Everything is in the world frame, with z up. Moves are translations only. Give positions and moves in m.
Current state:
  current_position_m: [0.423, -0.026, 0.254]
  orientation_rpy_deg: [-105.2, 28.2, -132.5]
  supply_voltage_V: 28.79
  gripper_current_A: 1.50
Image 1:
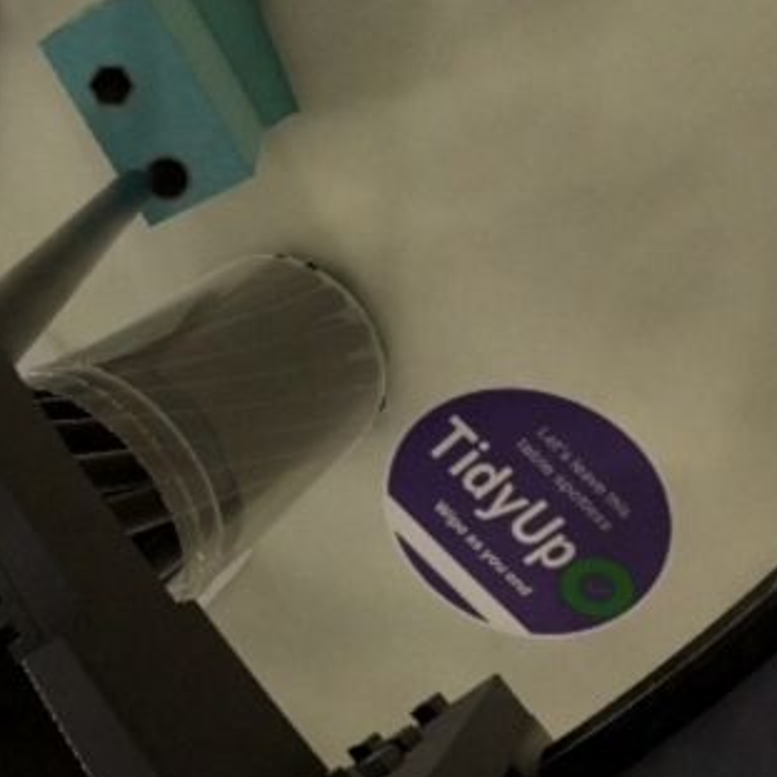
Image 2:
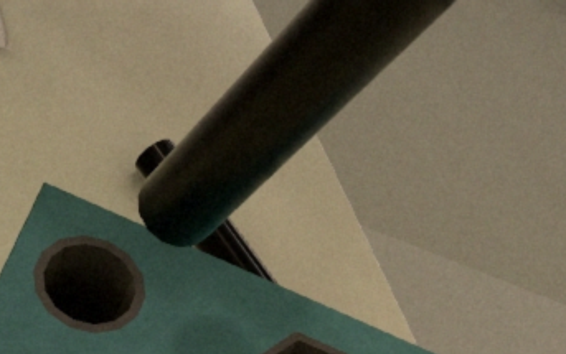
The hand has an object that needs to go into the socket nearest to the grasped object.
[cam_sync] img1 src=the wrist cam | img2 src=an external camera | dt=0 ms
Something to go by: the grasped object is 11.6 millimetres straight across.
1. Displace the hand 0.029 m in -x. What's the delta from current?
[-0.029, 0.000, 0.000]
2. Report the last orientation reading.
[-105.2, 28.2, -132.5]
